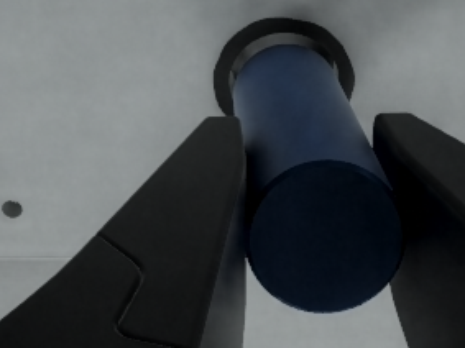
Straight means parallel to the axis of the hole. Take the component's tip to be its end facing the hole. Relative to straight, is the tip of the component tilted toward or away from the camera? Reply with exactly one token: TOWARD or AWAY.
AWAY

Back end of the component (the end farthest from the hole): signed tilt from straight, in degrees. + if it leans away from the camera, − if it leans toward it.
-13°

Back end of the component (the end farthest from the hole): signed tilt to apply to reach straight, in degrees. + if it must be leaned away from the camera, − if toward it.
13°

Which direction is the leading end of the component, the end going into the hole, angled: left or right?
left

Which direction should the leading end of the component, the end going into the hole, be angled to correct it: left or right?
right

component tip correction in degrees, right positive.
3
